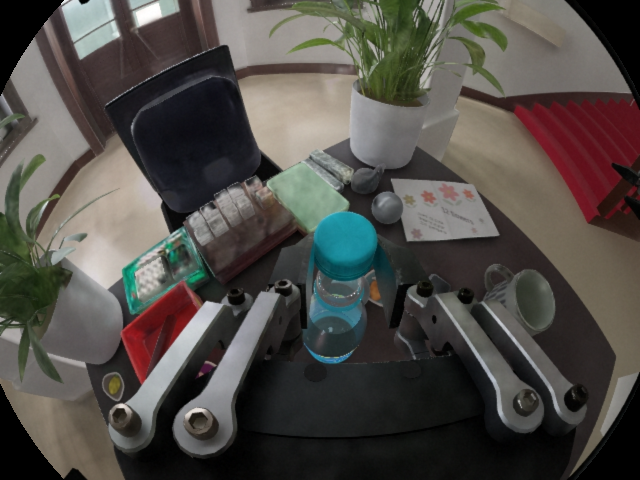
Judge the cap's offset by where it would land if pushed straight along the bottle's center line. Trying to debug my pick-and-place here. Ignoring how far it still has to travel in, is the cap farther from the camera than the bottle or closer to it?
Farther

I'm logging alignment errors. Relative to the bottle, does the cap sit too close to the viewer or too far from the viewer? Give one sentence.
It sits too far from the viewer.
